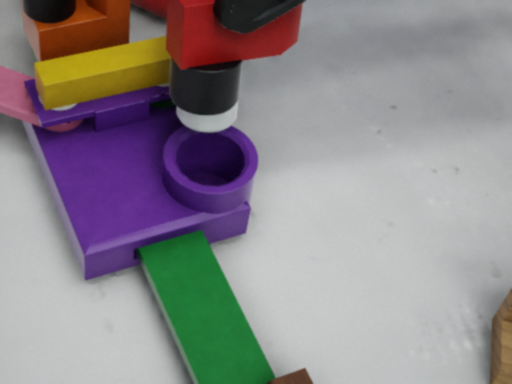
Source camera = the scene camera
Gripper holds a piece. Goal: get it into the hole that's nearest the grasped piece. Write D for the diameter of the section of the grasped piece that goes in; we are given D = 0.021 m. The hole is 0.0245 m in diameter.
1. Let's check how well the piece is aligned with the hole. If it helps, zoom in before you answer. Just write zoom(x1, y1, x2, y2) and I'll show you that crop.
zoom(90, 0, 390, 300)
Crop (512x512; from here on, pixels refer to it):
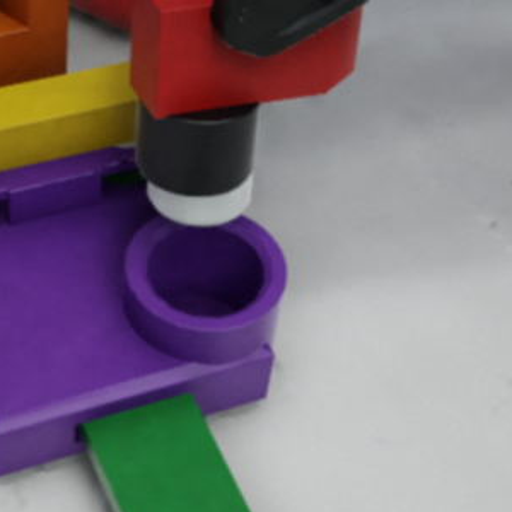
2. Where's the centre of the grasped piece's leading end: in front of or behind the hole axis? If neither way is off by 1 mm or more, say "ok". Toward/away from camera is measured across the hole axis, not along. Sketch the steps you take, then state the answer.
Leading end at [198, 201], hole at [206, 266]
Gap along the axis ≈ 12.7 mm
Pushed straight in, it lands at [193, 241]
Its miss has a component of 22.4 px away from the viewer
Scale that way ≈ 3.62 px/mm
Offset = 22.4 / 3.62 = 6.2 mm
Answer: behind
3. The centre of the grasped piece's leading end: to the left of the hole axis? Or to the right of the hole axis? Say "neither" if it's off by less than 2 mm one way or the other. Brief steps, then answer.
Leading end at [198, 201], hole at [206, 266]
Gap along the axis ≈ 12.7 mm
Pushed straight in, it lands at [193, 241]
Its miss has a component of 15.7 px to the left
Scale that way ≈ 4.79 px/mm
Offset = 15.7 / 4.79 = 3.3 mm
Answer: left
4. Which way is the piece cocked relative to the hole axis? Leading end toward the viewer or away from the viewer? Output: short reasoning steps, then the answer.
Leading end at [198, 201]
30 mm back along its center line: [208, 70]
If it were straight, that would be at [211, 94]
The difference has a component of 26.1 px away from the viewer
At about 3.61 px/mm, that's 26.1 / 3.61 = 7.2 mm
Its upper end leans asin(7.2 / 30) = 14° that way, so its leading end points toward the viewer
Answer: toward
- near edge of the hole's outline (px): [199, 316]
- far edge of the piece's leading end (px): [202, 174]
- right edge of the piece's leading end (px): [248, 205]
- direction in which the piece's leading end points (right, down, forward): [-0.09, 0.79, 0.61]
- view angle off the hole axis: 41°
